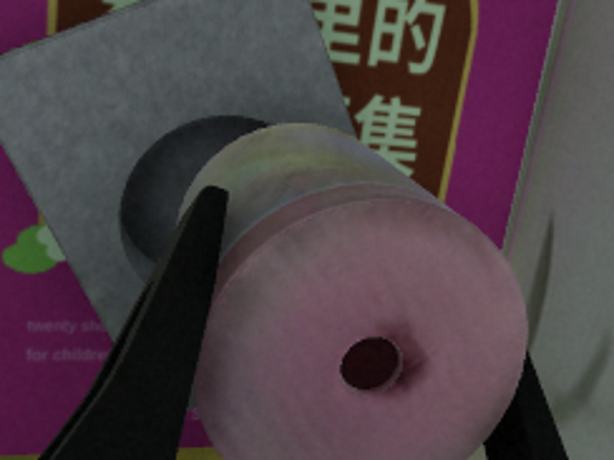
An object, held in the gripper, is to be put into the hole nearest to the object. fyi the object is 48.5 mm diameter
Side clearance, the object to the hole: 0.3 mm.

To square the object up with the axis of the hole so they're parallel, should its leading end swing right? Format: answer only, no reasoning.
no

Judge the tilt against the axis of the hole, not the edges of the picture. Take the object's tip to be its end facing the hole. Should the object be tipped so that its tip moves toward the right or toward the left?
Its tip should move toward the left.

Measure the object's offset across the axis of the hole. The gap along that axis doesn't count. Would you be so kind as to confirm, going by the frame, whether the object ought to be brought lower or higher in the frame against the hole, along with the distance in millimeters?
Lower, 2 mm

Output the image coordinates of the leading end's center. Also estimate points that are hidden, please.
(294, 237)

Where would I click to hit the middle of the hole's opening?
(227, 218)

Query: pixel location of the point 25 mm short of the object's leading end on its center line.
(320, 282)

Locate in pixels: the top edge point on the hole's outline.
(222, 115)

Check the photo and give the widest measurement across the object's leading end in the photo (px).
232

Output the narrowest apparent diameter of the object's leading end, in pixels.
215

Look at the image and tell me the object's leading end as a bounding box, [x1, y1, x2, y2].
[175, 122, 403, 342]

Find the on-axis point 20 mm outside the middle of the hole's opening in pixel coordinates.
(243, 244)

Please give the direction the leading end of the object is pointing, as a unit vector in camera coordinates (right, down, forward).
[-0.25, -0.30, 0.92]

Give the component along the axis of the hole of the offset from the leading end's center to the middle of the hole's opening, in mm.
25

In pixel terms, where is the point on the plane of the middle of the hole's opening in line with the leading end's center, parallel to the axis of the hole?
(266, 206)

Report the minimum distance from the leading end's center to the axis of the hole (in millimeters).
10
